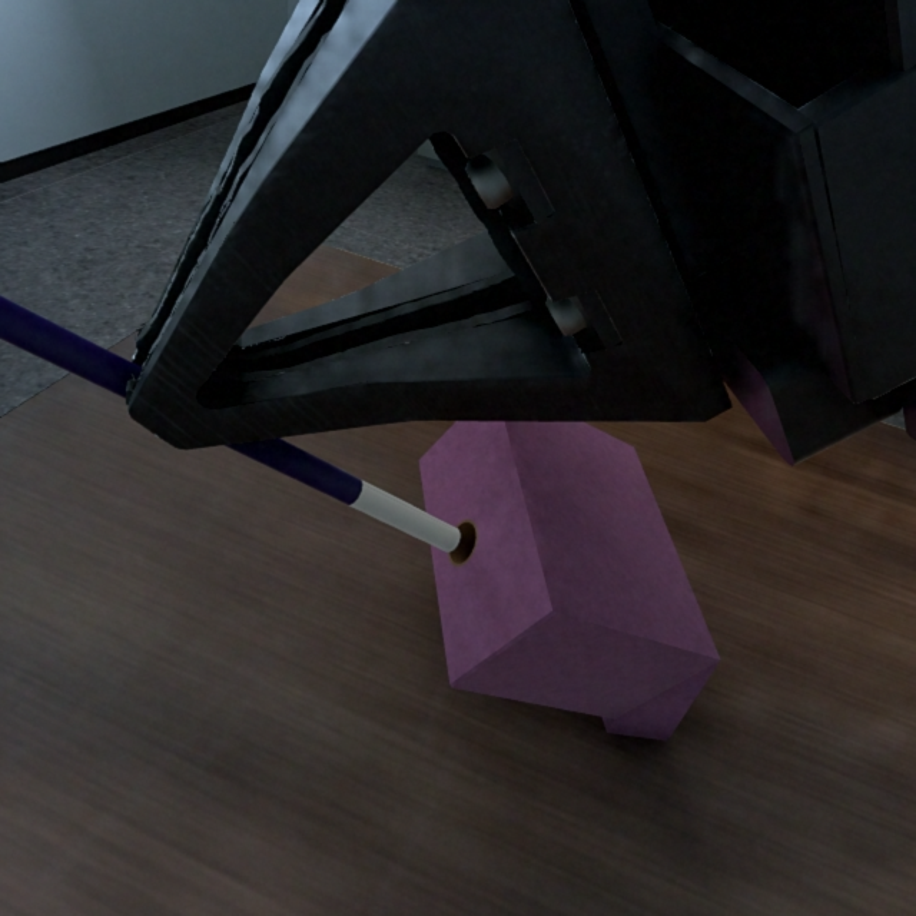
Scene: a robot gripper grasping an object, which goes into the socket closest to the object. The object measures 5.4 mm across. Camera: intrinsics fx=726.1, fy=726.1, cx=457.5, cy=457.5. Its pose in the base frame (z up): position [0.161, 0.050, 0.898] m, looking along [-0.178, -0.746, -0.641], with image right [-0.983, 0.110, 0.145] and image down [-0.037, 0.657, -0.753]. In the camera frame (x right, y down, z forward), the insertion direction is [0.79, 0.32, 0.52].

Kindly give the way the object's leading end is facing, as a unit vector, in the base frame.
[-0.81, -0.09, -0.59]

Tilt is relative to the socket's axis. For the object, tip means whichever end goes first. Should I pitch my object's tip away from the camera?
No.

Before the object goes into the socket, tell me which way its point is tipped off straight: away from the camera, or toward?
Away

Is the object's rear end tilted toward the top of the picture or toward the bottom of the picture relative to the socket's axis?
Up

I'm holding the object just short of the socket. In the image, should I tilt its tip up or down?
Up
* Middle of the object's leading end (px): (451,539)
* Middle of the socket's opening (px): (462,542)
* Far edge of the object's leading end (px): (443,537)
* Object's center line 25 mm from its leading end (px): (357,493)
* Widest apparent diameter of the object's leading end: 26 px
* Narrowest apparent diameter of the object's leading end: 16 px
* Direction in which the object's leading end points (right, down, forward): [0.70, 0.41, 0.59]
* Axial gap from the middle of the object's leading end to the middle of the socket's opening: 2.9 mm
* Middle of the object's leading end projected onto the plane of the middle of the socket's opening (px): (461,543)
